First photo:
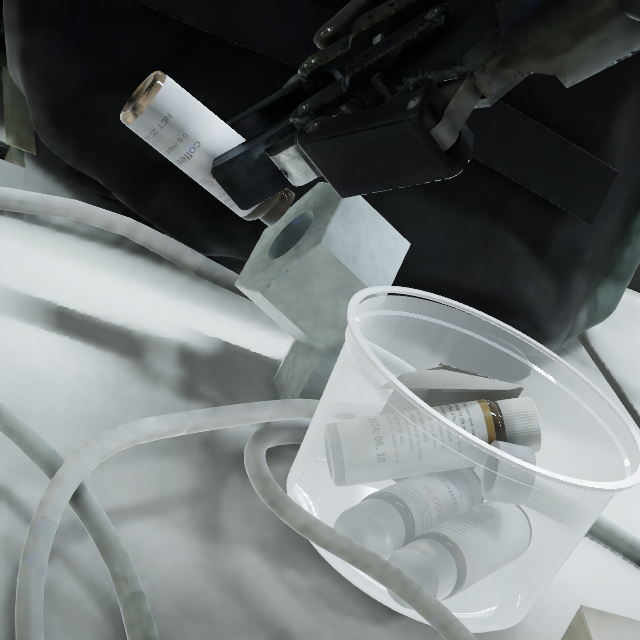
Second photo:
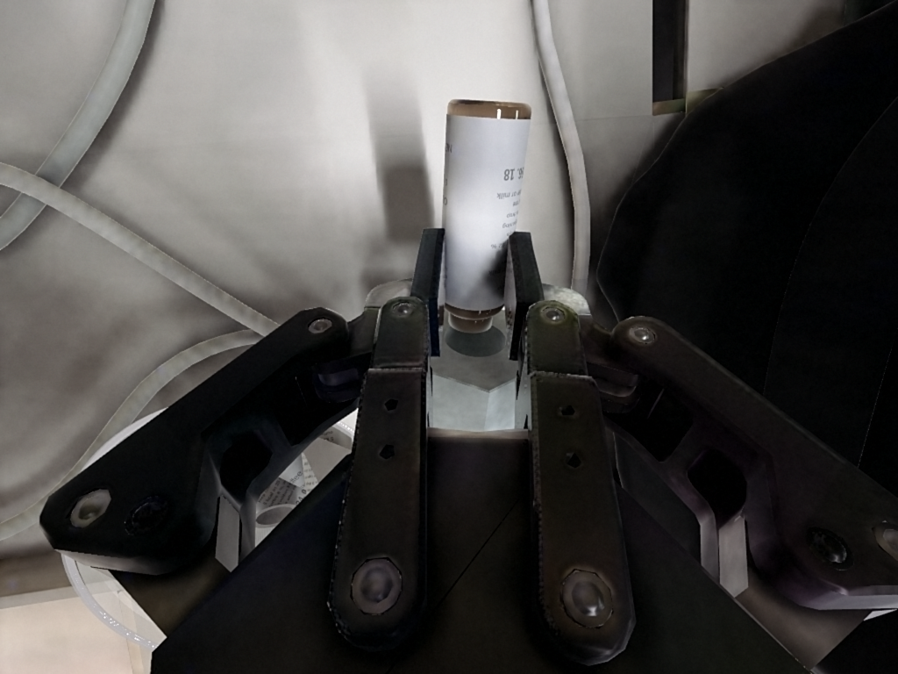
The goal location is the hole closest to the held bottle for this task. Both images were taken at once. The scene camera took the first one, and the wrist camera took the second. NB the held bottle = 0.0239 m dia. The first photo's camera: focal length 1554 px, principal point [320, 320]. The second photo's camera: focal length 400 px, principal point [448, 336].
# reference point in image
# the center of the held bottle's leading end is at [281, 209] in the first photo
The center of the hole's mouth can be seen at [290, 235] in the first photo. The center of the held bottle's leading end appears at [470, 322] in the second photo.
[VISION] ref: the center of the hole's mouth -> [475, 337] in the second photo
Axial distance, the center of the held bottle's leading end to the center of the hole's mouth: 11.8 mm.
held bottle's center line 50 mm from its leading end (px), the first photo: [180, 127]
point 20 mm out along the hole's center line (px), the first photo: [254, 201]
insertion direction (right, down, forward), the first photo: [0.69, 0.63, 0.36]
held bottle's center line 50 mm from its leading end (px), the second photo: [483, 177]
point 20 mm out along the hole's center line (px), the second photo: [480, 293]
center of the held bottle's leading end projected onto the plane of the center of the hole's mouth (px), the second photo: [467, 347]
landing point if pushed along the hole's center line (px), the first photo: [302, 229]

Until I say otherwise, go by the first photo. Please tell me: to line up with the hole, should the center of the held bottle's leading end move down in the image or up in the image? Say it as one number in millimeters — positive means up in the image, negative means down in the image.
-4.8

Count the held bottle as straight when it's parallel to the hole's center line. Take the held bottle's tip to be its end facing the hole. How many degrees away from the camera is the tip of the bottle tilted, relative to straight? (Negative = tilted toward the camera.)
-1.8°

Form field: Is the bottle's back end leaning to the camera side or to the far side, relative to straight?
The back end leans 1.8° to the far side.

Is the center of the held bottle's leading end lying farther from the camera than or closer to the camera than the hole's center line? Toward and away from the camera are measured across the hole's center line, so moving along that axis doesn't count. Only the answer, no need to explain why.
closer

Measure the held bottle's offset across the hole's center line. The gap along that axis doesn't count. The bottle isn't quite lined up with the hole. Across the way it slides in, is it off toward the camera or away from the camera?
toward
